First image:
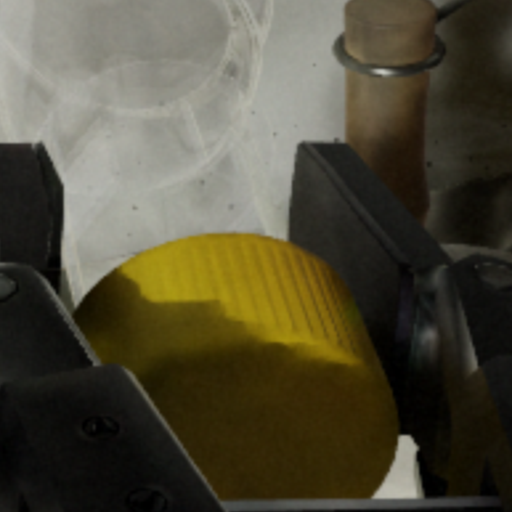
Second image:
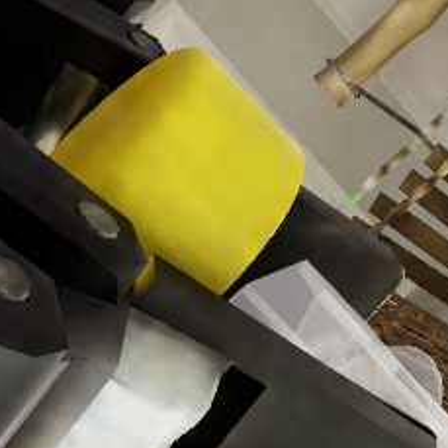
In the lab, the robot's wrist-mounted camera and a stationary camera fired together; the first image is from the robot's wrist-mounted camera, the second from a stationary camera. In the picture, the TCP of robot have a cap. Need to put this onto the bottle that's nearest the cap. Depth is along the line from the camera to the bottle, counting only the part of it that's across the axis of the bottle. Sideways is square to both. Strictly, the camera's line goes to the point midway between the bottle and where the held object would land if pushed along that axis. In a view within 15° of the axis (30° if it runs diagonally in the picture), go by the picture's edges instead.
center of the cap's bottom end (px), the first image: (209, 347)
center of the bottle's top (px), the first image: (176, 256)
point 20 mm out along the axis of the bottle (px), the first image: (210, 381)
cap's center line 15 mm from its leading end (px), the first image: (238, 451)
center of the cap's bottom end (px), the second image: (189, 257)
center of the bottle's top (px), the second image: (227, 352)
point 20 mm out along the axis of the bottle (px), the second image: (107, 232)
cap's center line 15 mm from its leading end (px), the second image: (95, 164)
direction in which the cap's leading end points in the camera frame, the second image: [0.66, 0.65, 0.37]
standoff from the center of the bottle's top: 11 mm
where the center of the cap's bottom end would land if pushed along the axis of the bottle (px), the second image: (254, 324)
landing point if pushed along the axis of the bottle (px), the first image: (190, 281)
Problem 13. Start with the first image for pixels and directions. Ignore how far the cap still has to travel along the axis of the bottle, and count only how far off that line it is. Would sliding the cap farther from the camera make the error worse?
Yes
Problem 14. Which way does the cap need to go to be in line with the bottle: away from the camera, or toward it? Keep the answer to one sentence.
It needs to go toward the camera.
